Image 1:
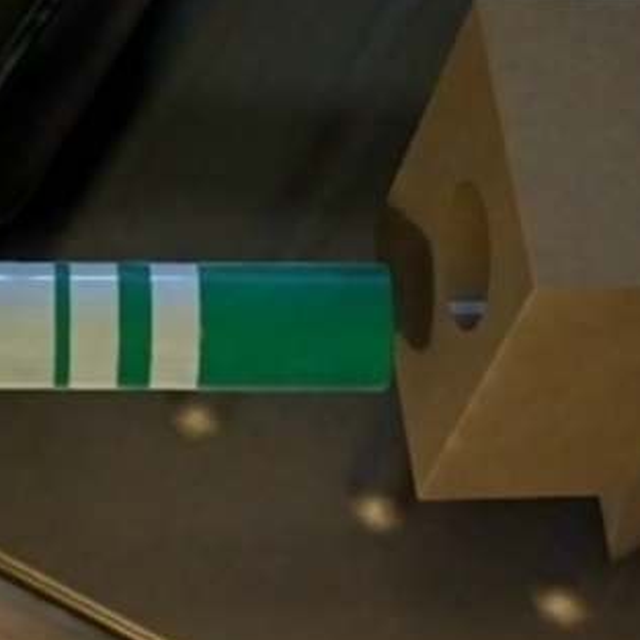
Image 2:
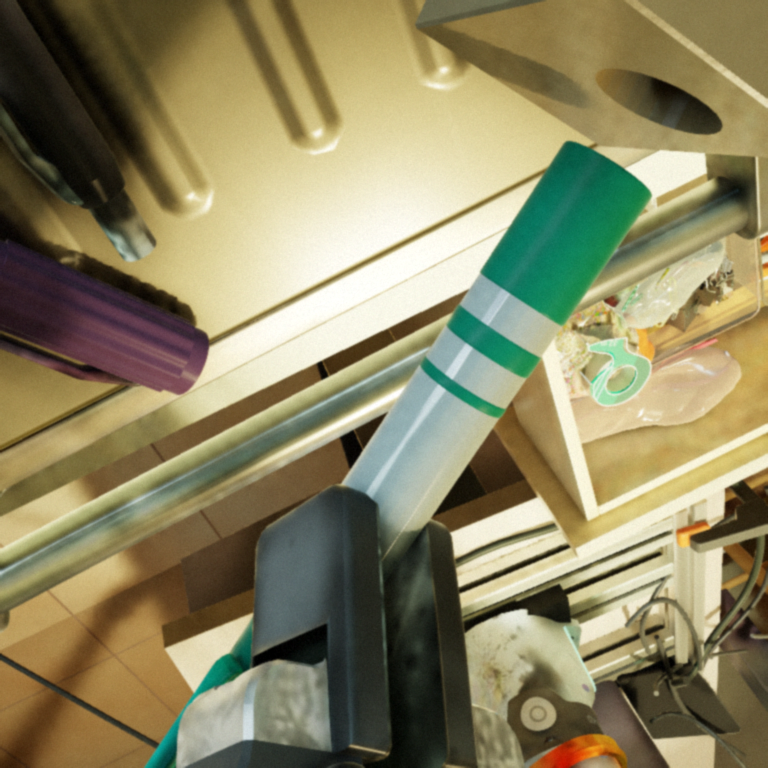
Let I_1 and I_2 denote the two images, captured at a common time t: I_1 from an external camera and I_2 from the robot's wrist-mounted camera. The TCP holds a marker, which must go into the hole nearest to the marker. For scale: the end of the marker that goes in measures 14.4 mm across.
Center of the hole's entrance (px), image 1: (466, 256)
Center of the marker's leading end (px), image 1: (385, 327)
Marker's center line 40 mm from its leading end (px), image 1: (34, 325)
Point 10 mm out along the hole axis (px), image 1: (381, 256)
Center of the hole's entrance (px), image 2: (657, 102)
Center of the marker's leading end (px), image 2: (609, 168)
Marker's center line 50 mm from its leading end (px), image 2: (415, 456)
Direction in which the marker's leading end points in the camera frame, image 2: [0.54, -0.82, -0.19]
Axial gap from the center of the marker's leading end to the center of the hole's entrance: 8 mm
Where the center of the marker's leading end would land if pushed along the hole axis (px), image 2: (635, 116)
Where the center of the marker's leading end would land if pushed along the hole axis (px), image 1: (450, 326)

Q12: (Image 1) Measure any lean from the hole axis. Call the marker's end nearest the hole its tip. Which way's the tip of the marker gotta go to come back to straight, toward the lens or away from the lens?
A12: Away

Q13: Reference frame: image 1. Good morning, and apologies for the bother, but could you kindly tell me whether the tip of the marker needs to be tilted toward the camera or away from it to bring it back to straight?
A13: Away

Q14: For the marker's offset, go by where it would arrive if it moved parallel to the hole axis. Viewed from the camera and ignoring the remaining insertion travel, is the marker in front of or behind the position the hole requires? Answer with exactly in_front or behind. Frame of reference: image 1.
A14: behind

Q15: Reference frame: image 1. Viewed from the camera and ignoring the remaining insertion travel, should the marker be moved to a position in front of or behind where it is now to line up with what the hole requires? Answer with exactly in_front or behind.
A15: in_front

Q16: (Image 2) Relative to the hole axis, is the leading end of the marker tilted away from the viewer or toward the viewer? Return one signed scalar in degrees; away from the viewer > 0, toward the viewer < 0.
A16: -3

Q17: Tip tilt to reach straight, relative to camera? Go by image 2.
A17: 3° away from the camera.
